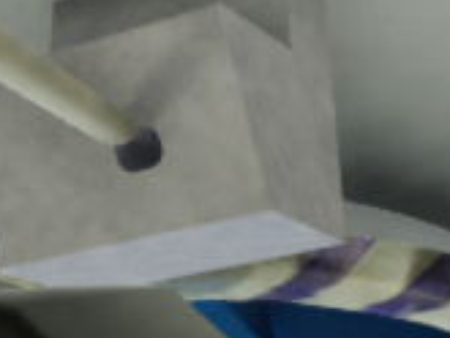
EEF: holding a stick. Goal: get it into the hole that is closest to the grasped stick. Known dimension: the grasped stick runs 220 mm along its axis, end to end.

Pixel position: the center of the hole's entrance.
[138, 149]
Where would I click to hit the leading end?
[122, 132]
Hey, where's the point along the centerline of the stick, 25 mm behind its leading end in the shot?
[36, 79]
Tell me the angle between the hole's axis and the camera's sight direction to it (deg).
25°
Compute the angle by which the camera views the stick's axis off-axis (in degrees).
25°
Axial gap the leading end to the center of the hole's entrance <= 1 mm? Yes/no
yes
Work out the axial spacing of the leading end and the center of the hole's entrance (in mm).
0.3 mm
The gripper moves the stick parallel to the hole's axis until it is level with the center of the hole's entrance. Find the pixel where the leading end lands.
[122, 133]
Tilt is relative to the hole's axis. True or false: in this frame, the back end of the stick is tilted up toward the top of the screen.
True
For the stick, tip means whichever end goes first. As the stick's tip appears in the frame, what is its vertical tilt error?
Tip tilted down
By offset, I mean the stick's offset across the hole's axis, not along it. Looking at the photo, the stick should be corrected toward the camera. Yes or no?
Yes
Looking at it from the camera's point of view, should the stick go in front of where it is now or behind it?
front
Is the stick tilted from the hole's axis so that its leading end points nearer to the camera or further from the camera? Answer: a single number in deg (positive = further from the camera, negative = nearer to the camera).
1
